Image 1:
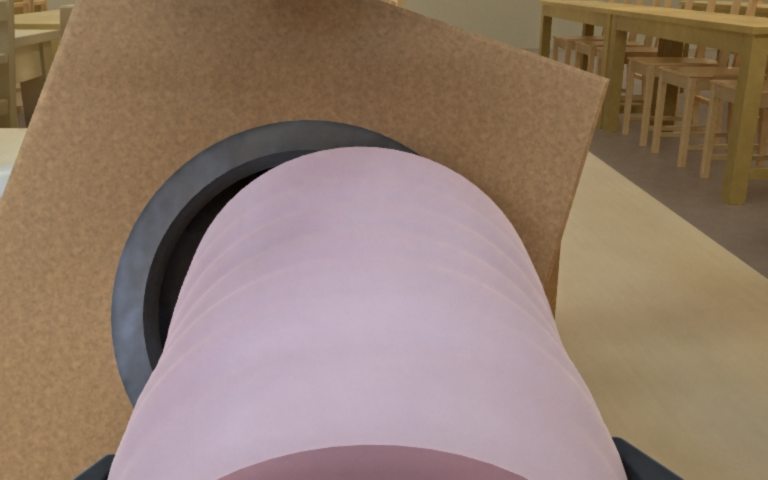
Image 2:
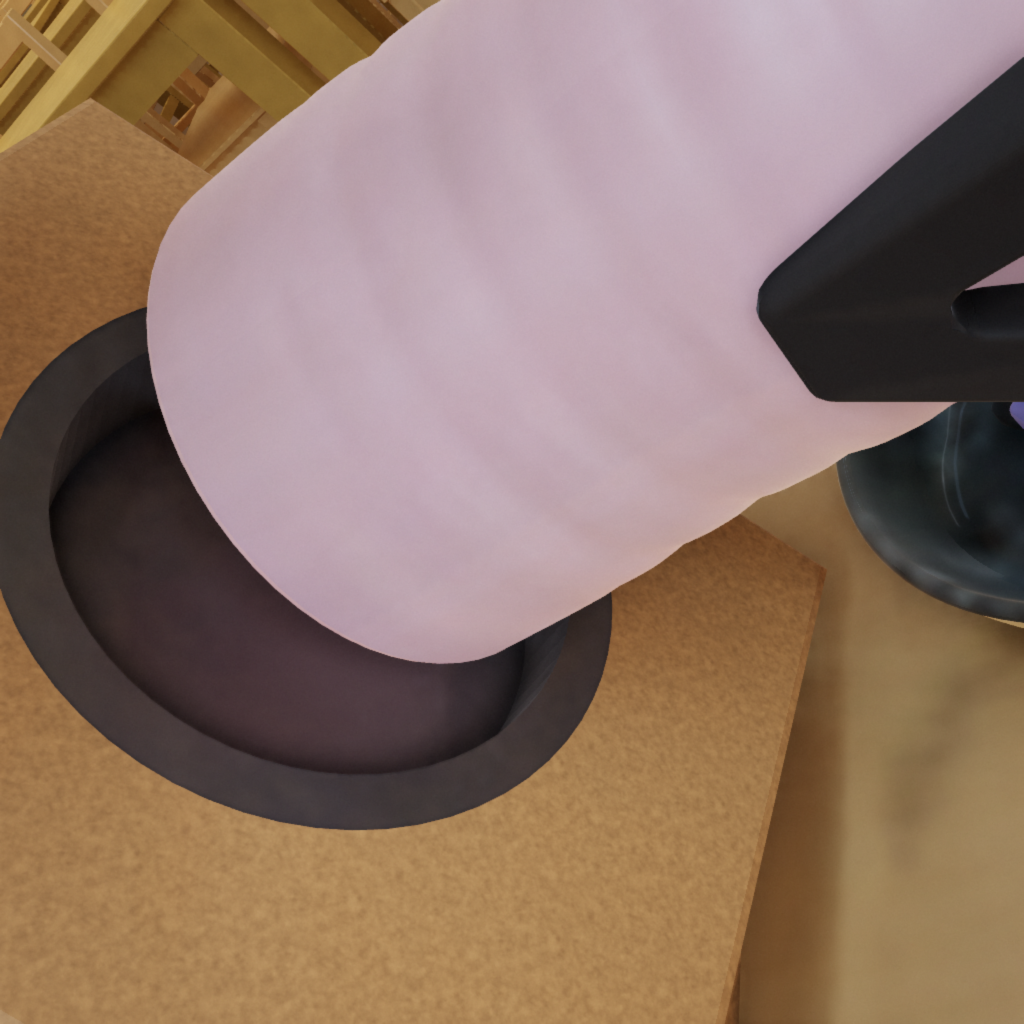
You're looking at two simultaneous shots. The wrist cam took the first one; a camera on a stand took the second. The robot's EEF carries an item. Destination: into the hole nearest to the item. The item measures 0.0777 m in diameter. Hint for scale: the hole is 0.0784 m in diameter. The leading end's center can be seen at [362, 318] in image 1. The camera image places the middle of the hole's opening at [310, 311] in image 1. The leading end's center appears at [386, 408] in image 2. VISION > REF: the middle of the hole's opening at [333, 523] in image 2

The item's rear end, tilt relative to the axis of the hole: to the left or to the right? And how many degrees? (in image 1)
Left, 3°
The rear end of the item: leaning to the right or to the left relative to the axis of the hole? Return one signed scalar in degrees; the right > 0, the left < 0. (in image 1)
-3
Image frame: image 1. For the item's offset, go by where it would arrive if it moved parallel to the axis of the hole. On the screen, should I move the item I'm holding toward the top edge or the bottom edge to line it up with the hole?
top
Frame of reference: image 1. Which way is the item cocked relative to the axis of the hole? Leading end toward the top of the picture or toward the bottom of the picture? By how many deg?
Up, 22°
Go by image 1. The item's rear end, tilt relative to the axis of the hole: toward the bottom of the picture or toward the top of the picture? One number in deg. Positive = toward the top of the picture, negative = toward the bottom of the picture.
-22
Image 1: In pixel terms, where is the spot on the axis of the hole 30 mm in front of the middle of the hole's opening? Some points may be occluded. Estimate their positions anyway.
[306, 313]
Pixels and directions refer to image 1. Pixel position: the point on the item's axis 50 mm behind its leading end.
[357, 438]
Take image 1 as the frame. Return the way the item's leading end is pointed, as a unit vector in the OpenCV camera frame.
[-0.01, -0.30, 0.95]
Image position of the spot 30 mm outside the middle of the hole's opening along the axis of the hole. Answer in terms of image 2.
[402, 394]
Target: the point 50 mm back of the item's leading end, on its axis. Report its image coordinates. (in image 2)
[658, 231]
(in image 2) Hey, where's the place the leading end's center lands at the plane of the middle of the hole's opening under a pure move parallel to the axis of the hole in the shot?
[355, 467]
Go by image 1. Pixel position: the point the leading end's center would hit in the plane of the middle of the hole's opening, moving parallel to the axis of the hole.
[359, 317]
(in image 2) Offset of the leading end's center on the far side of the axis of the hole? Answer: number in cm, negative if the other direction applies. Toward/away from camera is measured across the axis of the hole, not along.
1.19
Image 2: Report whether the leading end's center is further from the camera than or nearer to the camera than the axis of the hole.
Further
